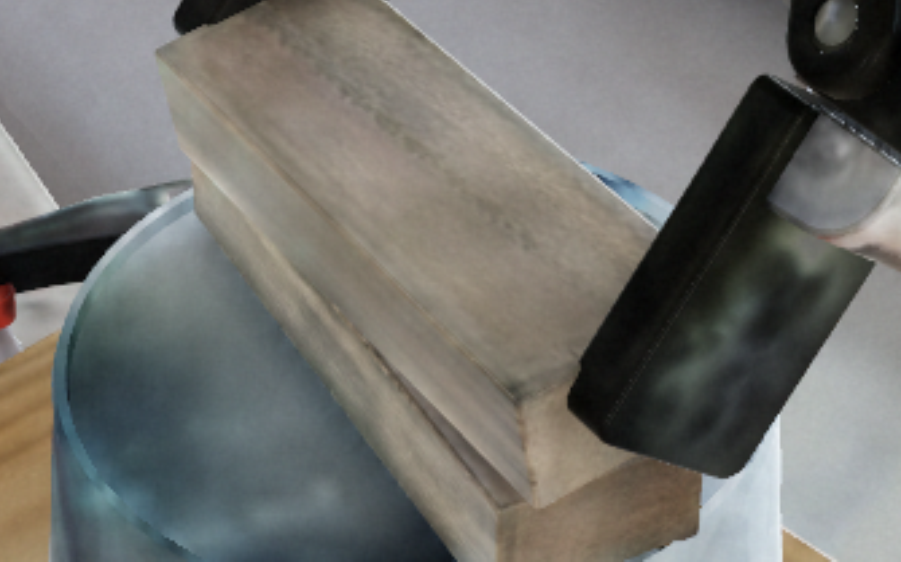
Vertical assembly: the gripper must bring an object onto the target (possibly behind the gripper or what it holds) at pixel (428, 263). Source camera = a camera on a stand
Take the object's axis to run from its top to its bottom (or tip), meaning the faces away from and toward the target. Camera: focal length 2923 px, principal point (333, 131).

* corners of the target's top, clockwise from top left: (182, 115), (373, 56), (713, 434), (496, 515)
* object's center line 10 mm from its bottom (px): (425, 192)
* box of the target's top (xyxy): [182, 56, 713, 515]
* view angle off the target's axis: 51 deg
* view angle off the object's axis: 50 deg
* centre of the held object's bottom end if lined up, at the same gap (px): (428, 222)
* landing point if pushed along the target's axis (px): (439, 305)
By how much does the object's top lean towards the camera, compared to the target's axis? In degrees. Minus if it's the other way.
2
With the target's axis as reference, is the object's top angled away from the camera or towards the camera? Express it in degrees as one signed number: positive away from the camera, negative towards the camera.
-2
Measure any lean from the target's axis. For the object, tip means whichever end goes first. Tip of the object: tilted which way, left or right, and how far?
9° to the right
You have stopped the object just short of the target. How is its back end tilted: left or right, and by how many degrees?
Left, 9°
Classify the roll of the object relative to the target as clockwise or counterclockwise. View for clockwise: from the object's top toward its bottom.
counterclockwise
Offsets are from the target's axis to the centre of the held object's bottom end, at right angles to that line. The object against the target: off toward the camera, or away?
toward the camera
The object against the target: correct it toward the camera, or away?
away
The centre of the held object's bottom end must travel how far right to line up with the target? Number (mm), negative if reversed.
-1.2
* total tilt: 9 deg
